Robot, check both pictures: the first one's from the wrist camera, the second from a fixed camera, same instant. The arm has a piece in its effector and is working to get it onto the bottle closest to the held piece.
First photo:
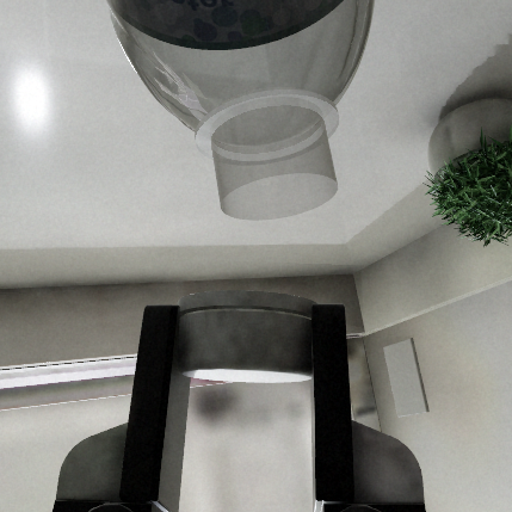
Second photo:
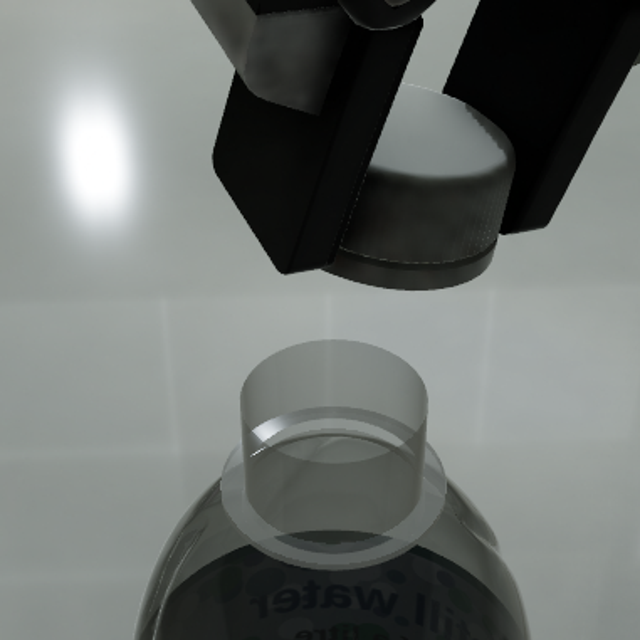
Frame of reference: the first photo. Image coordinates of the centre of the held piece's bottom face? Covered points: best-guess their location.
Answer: (249, 305)
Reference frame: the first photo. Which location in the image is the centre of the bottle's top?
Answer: (268, 135)
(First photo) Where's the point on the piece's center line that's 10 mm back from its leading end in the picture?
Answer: (247, 352)
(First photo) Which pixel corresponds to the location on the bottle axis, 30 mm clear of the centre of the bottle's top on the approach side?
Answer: (291, 265)
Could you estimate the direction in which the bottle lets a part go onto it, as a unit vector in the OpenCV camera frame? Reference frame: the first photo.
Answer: [-0.16, -0.95, 0.27]
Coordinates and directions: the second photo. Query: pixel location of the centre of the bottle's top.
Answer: (333, 478)
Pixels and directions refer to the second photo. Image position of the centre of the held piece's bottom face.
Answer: (379, 228)
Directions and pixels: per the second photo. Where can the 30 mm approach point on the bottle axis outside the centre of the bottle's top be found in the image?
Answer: (335, 309)
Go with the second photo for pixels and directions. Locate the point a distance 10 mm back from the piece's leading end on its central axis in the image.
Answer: (395, 160)
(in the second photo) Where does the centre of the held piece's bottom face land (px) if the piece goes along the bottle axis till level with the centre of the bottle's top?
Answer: (373, 431)
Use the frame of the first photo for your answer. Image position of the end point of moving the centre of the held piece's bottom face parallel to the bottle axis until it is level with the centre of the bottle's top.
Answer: (225, 153)
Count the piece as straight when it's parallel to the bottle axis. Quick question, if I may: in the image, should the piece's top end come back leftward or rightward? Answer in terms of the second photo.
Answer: It should come back 10° leftward.
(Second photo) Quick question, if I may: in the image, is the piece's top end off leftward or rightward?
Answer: It is off 10° rightward.
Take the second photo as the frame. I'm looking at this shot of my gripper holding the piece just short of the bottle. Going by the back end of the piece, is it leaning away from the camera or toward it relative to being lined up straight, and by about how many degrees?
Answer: Away from the camera, 6°
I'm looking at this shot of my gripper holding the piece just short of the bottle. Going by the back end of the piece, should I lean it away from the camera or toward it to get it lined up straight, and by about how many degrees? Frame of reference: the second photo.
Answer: Toward the camera, 6°
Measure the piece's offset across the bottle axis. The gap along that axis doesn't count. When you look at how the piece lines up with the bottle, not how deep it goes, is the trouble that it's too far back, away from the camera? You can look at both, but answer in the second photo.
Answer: Yes
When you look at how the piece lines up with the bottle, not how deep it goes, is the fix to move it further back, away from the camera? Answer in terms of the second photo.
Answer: No
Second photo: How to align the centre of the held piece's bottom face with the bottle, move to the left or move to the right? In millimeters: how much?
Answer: 6 mm left
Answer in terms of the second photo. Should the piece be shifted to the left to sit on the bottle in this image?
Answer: Yes
